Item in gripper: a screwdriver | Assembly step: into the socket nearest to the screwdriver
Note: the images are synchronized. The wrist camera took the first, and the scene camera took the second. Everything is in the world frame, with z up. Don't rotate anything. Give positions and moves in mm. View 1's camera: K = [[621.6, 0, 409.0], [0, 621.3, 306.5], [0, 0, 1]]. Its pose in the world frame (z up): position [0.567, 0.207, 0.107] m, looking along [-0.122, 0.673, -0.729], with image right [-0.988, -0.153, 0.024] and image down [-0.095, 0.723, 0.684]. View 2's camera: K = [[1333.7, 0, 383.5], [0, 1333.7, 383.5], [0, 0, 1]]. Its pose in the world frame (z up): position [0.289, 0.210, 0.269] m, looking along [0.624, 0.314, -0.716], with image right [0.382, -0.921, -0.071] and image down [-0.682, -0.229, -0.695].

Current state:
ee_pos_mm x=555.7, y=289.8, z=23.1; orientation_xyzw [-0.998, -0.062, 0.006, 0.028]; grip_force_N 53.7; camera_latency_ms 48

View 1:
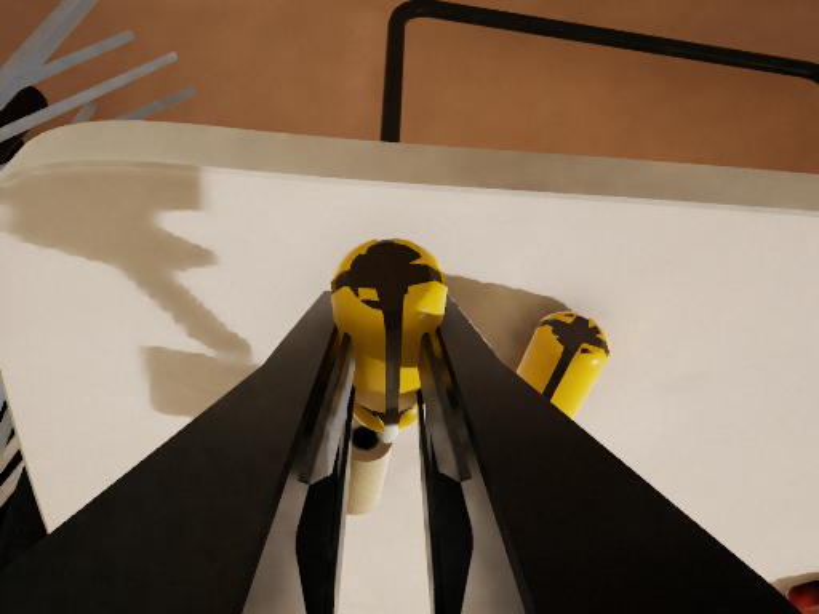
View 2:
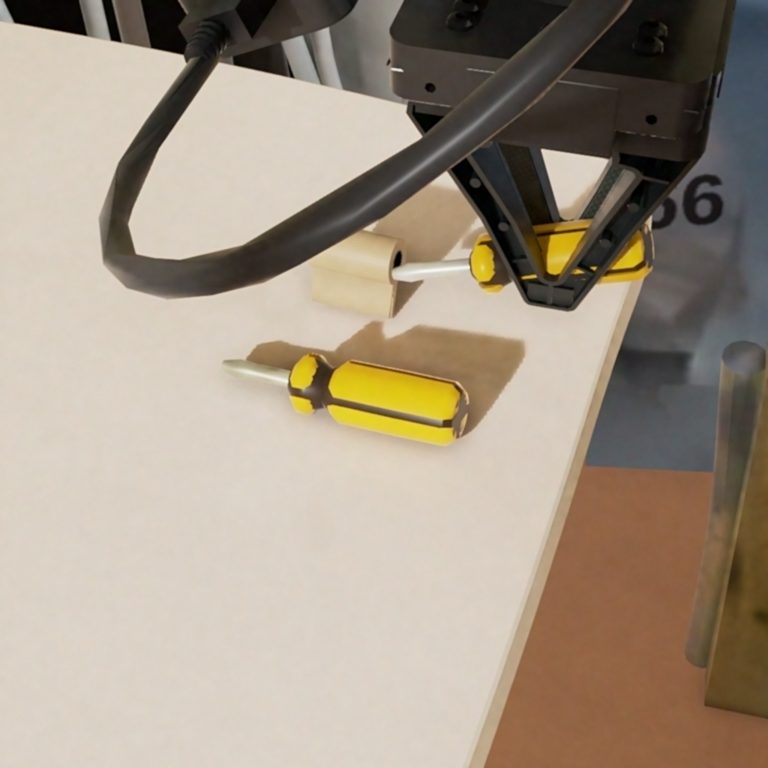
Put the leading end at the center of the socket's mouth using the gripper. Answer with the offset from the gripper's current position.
x=5.5, y=1.2, z=-0.2
